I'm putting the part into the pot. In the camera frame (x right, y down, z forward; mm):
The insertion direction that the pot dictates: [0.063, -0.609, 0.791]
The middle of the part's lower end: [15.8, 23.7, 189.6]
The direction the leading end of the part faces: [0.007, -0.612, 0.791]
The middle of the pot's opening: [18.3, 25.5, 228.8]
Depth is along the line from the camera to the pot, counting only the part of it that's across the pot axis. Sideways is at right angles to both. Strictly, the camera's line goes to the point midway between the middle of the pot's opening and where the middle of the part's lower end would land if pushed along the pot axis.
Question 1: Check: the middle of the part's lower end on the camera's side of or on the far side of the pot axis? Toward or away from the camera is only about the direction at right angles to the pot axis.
Camera's side

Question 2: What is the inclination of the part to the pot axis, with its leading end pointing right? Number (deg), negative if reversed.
-3

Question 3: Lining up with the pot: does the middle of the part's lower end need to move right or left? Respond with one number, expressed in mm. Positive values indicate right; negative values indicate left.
-0.7
